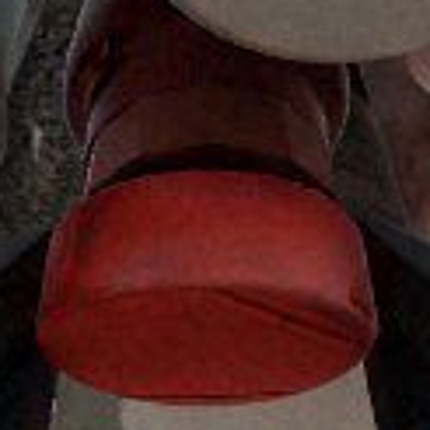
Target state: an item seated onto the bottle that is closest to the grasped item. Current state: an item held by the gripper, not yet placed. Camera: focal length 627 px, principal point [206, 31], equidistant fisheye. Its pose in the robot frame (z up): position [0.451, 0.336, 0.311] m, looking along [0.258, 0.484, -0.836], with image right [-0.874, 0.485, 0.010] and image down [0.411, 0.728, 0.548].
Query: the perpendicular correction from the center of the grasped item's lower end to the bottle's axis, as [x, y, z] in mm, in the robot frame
[-0.5, 0.3, 0.0]

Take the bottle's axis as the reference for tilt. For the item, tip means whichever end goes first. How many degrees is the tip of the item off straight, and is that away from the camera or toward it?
5°, toward the camera

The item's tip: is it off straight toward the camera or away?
Toward, by 5°.

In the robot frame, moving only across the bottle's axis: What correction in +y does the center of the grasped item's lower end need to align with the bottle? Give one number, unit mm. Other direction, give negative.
0.3

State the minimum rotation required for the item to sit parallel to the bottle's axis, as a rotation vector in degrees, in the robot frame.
[5, -3, 0]

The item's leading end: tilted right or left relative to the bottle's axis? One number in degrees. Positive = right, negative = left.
0

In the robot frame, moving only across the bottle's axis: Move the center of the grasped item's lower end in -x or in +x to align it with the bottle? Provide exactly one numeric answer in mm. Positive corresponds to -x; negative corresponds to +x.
0.5

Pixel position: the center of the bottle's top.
[210, 238]

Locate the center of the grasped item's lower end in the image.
[206, 262]

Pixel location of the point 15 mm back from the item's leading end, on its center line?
[207, 353]

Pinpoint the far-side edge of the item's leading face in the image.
[207, 326]

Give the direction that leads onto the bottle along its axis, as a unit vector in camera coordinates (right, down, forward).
[-0.01, -0.55, 0.84]

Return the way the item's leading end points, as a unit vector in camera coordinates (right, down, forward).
[-0.01, -0.63, 0.78]

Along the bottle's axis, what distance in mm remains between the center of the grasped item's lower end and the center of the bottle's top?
4.6 mm

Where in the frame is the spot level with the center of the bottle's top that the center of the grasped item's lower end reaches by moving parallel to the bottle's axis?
[206, 239]

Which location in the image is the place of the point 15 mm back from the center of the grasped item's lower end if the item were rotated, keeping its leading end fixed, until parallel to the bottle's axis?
[207, 349]
